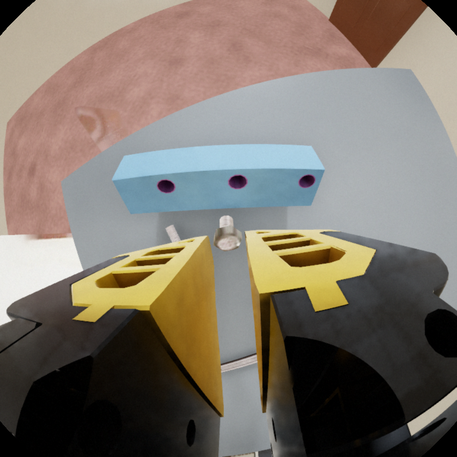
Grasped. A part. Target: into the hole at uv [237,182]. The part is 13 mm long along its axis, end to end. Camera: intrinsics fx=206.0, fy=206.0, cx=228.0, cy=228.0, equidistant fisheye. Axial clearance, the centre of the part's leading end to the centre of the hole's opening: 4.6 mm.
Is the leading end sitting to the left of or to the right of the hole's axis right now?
Left
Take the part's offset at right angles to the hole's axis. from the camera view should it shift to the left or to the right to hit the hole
to the right
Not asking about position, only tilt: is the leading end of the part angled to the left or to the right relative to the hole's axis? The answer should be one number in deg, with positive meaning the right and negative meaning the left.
-1
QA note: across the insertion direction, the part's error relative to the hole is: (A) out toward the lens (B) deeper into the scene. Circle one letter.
B
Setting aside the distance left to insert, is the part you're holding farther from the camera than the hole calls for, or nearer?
Farther
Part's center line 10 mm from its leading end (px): (227, 237)
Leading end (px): (226, 220)
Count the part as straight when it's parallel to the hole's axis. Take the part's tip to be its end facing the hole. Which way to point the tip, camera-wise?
Toward the camera.
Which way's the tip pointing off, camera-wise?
Away from the camera.
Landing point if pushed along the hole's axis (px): (225, 212)
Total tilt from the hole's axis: 10°
